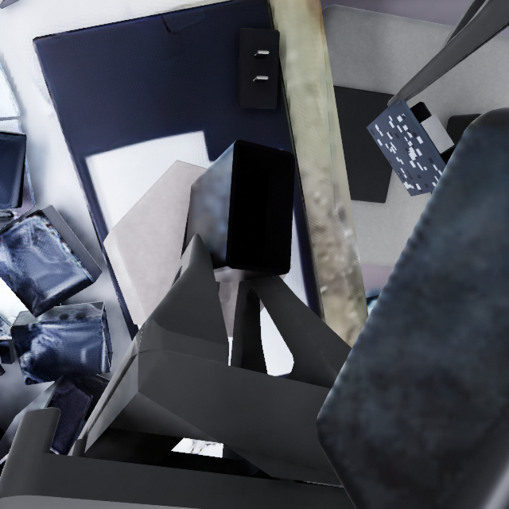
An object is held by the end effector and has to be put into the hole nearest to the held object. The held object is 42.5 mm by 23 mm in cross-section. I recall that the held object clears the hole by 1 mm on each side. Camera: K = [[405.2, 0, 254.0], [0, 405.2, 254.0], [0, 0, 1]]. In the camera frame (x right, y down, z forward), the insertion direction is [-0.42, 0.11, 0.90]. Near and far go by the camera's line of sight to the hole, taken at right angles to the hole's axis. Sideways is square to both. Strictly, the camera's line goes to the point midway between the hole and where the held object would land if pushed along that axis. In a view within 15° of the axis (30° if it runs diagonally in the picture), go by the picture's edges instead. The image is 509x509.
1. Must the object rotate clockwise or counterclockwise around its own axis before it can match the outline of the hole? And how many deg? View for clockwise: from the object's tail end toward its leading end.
Clockwise, 4°
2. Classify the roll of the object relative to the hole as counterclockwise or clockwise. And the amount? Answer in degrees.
Counterclockwise, 4°
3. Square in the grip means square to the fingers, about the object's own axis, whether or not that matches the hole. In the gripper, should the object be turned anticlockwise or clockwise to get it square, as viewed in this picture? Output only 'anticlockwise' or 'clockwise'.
clockwise
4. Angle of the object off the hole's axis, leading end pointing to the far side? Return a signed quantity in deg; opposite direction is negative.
0
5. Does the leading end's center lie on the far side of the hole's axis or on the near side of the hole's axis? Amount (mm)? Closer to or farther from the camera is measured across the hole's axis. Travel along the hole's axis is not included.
Far side, 3 mm
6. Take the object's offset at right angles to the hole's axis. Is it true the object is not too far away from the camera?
No
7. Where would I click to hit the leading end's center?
[212, 232]
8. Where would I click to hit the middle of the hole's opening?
[210, 249]
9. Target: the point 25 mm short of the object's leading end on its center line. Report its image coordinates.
[233, 222]
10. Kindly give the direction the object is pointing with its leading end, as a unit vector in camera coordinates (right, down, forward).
[-0.42, 0.12, 0.90]
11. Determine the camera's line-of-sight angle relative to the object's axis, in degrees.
21°
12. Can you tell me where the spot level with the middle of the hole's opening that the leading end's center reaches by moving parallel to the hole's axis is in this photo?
[210, 233]
